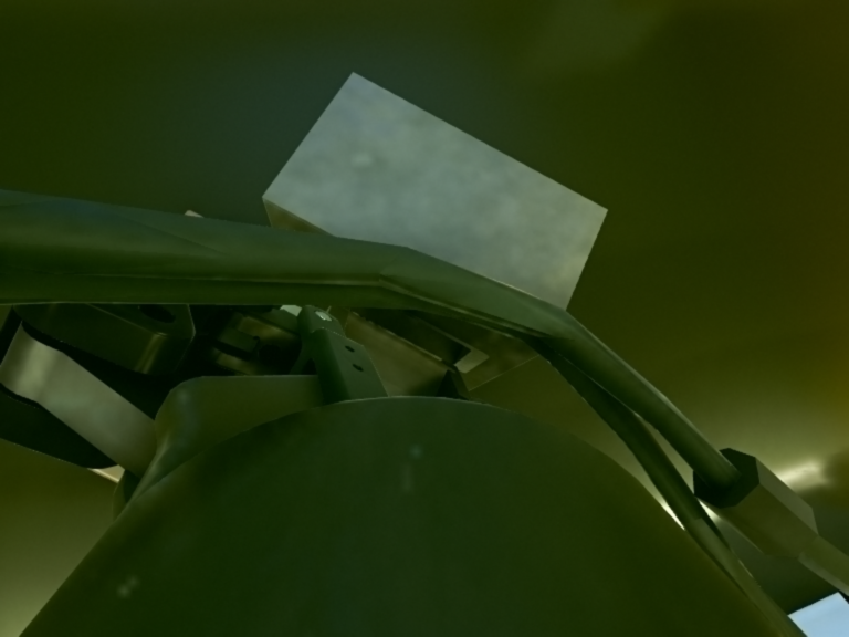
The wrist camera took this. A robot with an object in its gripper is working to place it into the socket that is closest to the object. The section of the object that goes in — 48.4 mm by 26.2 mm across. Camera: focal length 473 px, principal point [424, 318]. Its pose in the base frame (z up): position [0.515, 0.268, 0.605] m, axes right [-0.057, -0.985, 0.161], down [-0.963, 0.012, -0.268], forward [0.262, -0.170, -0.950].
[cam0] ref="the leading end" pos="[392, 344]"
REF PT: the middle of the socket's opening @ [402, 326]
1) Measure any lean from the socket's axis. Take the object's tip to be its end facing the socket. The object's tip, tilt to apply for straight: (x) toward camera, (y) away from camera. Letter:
x
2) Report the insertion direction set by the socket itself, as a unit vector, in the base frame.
[0.86, -0.50, 0.00]
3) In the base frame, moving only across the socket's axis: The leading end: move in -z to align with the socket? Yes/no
Yes
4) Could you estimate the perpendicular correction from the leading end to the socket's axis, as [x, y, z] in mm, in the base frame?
[0.1, 0.2, -7.8]
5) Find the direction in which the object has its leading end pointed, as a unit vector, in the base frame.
[0.87, -0.49, -0.07]
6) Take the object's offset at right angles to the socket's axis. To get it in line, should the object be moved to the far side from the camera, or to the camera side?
To the far side from the camera, 7.8 mm.
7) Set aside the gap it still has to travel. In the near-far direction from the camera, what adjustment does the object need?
Move it farther from the camera.
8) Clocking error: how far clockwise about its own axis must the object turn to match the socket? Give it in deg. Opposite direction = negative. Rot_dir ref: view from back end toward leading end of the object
-10.6
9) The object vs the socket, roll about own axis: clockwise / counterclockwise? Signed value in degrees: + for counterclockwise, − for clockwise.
-10.6
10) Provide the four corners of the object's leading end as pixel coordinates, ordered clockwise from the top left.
[343, 302], [458, 371], [433, 379], [331, 320]
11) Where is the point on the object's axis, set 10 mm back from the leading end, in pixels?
[380, 367]
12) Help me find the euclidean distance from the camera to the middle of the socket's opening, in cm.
18.8 cm
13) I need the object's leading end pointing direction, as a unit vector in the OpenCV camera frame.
[0.42, -0.83, 0.38]
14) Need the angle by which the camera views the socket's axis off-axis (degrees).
73.9 deg
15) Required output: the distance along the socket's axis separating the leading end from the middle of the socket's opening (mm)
10.3 mm
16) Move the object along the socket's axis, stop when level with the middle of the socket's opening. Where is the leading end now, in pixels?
[405, 321]
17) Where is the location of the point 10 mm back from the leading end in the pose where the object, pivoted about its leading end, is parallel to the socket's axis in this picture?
[379, 367]
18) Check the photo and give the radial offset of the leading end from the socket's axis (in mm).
7.8 mm
